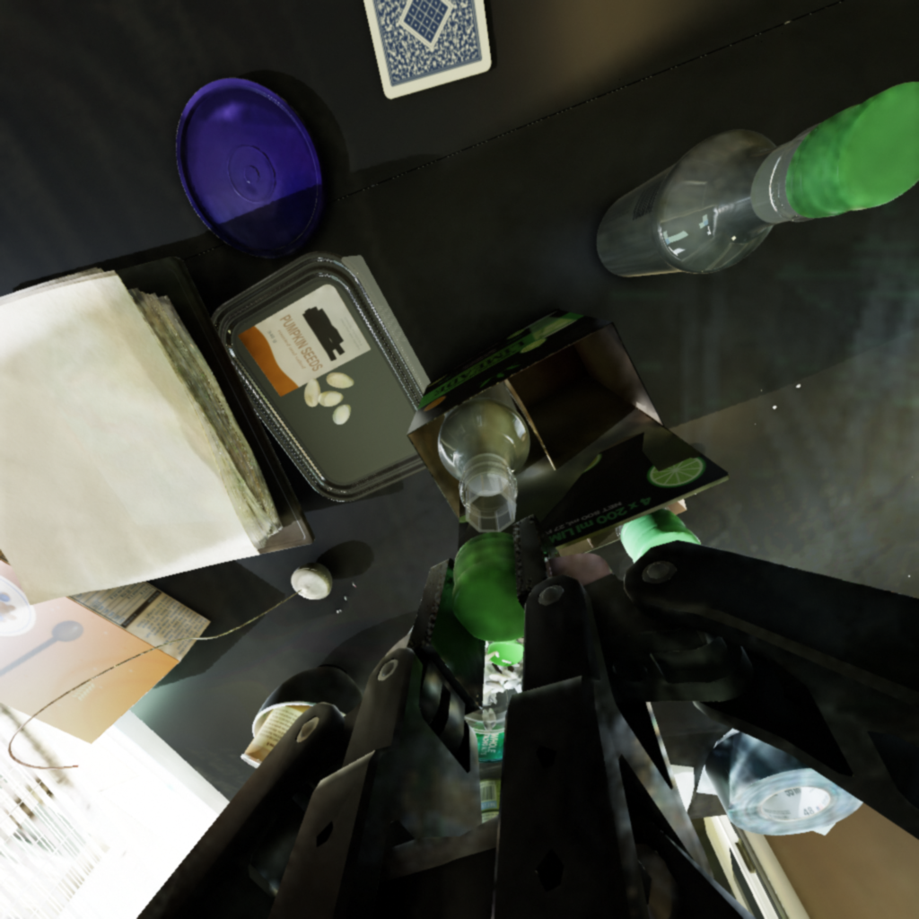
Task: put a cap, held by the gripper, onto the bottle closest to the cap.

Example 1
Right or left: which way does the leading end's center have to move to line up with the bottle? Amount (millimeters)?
Right, 0.4 mm
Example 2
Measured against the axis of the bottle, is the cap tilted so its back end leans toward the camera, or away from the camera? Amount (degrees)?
Toward, 2.1°
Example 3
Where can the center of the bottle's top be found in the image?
(490,512)
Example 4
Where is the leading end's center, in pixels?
(495,565)
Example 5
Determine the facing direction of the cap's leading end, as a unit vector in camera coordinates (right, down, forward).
[0.02, -0.38, 0.92]
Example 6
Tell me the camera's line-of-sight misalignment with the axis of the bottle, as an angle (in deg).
33.0°
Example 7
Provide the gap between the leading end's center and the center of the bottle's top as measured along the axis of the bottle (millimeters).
30.2 mm
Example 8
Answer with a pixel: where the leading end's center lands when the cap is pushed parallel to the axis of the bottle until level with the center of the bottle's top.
(489,512)
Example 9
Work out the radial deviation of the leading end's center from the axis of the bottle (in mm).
0.4 mm
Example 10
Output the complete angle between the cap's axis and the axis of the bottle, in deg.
2.1°
